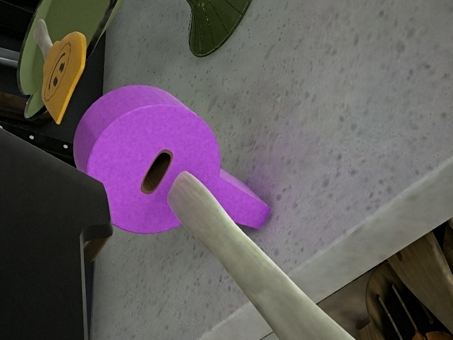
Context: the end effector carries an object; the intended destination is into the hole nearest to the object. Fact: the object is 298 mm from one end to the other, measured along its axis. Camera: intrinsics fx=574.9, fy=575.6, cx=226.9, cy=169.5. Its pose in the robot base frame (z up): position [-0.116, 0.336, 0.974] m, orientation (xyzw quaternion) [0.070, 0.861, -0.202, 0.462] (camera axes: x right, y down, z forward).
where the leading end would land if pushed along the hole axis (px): (165,171)
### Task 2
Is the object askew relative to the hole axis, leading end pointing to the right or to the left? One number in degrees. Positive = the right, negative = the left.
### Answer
3.5
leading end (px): (176,185)
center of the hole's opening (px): (156,172)
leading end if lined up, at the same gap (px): (167,185)
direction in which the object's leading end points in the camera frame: [-0.33, -0.27, 0.91]
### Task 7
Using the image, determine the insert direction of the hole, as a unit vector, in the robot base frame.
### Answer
[0.76, -0.65, 0.00]
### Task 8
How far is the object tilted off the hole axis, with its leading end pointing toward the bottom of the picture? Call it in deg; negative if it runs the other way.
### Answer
6.1
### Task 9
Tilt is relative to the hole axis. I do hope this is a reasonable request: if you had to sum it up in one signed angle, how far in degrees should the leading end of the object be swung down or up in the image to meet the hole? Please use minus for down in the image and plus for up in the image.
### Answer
+6.1°
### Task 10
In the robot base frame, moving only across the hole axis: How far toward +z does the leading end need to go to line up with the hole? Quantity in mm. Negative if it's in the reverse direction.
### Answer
4.3
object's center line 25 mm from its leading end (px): (189,200)
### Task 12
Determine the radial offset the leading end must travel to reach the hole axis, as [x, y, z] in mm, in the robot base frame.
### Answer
[1.1, 1.2, 4.3]
